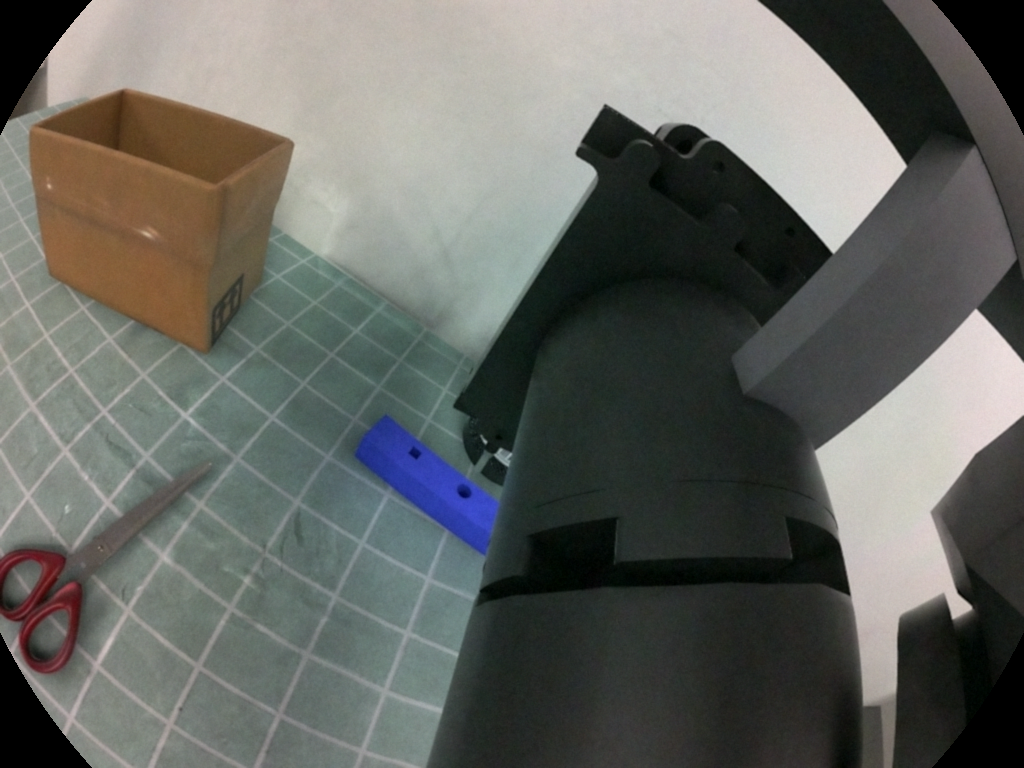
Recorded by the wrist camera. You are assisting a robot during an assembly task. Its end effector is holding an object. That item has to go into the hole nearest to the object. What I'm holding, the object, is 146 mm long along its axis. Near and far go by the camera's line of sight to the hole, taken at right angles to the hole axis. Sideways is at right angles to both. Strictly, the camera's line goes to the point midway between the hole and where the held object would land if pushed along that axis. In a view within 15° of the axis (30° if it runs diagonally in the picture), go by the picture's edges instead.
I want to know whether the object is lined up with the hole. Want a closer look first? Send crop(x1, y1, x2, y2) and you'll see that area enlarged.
crop(420, 420, 520, 520)
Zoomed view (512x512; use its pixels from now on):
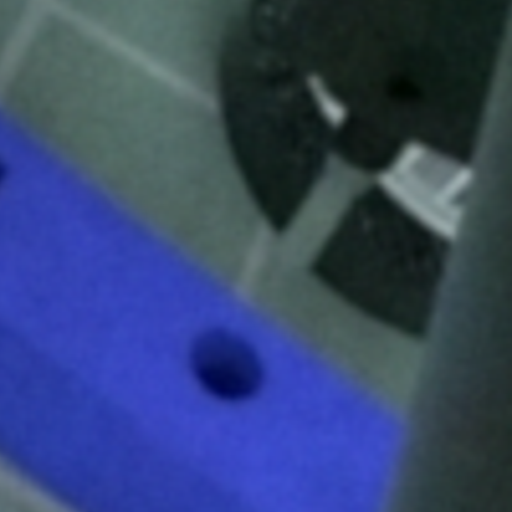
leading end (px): (291, 258)
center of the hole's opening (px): (226, 364)
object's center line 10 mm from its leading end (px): (332, 194)
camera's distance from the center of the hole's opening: 25.7 cm
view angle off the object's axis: 58°
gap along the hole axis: 30.1 mm
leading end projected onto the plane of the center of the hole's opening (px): (178, 367)
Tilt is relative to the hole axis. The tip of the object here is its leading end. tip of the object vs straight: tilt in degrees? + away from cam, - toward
-16°
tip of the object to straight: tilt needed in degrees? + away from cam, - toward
+16°
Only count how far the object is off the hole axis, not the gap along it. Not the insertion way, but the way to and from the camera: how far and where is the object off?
5.8 mm too close to the camera
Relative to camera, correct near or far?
Far
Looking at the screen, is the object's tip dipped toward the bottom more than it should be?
Yes
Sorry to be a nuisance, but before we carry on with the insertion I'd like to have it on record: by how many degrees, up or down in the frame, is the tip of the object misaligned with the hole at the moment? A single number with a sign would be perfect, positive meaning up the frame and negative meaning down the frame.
-11°
